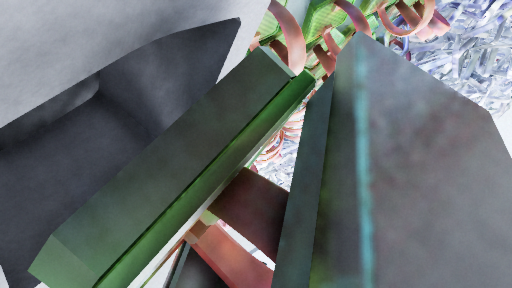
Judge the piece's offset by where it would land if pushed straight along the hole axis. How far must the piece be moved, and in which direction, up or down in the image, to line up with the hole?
3 mm down
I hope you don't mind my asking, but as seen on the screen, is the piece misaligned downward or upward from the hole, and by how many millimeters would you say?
Upward, 3 mm
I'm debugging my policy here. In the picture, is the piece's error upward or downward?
Upward
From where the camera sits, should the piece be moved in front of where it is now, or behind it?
in front
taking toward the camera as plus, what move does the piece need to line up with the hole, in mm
+2 mm
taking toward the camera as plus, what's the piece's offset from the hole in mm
-2 mm
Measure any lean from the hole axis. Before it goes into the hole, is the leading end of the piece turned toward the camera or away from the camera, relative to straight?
toward
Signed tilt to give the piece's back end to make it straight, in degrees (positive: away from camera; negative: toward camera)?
-4.1°
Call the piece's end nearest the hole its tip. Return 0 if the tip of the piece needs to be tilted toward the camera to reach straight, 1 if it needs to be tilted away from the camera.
1
